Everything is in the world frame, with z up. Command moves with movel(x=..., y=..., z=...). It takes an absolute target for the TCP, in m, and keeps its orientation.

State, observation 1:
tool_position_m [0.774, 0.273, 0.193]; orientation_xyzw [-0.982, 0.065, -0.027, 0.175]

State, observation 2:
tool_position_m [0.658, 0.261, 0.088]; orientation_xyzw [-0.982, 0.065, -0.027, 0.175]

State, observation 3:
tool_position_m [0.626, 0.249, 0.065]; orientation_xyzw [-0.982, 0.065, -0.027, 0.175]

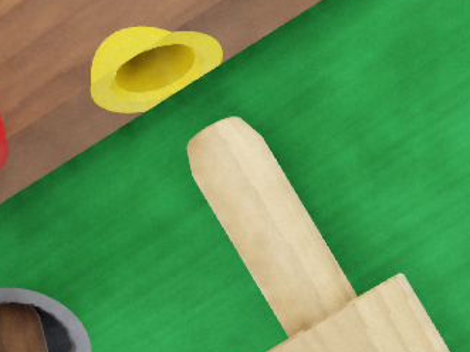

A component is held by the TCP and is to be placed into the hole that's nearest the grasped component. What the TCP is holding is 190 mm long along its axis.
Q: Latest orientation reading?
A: [-0.982, 0.065, -0.027, 0.175]

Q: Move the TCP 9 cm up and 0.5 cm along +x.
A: movel(x=0.631, y=0.249, z=0.155)
